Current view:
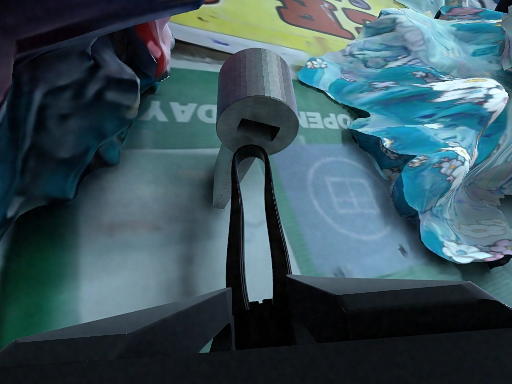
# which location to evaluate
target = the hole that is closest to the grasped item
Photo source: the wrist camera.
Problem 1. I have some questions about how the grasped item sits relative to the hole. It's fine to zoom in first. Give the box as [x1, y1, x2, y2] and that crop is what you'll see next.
[160, 110, 350, 300]
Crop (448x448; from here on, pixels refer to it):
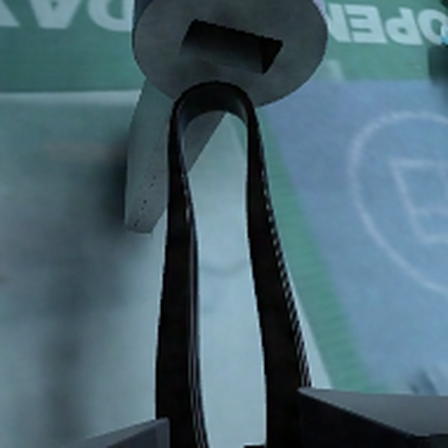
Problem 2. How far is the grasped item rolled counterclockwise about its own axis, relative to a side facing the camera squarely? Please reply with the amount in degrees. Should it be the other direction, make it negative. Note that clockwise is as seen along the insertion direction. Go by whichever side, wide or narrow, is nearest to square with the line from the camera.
3
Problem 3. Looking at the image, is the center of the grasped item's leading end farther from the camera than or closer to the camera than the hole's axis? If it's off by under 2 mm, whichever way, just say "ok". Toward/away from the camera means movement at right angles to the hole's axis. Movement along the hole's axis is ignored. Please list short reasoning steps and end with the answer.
Leading end at (211, 93), hole at (230, 48)
Gap along the axis ≈ 2.9 mm
Pushed straight in, it lands at (211, 82)
Its miss has a component of 33.4 px farther from the camera
Scale that way ≈ 3.6 px/mm
Offset = 33.4 / 3.6 = 9.3 mm
=> Farther
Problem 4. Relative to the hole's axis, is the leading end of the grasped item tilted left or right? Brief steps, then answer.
Leading end at (211, 93)
50 mm back along its center line: (229, 329)
If it were straight, that would be at (220, 324)
The difference has a component of 8.5 px right
At about 6.15 px/mm, that's 8.5 / 6.15 = 1.4 mm
Its rear end leans asin(1.4 / 50) = 2° that way, so its leading end points left
=> Left
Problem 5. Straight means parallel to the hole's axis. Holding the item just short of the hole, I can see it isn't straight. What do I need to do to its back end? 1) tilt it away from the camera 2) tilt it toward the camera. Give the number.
2
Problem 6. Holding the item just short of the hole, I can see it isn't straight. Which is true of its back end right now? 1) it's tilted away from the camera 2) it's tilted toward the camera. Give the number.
1
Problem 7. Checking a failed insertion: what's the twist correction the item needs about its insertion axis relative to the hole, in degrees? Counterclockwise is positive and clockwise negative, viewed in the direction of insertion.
-25°
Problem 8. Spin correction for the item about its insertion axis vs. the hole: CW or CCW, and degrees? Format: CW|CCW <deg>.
CW 25
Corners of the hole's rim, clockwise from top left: (192, 18), (284, 41), (265, 75), (176, 54)
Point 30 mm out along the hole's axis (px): (238, 174)
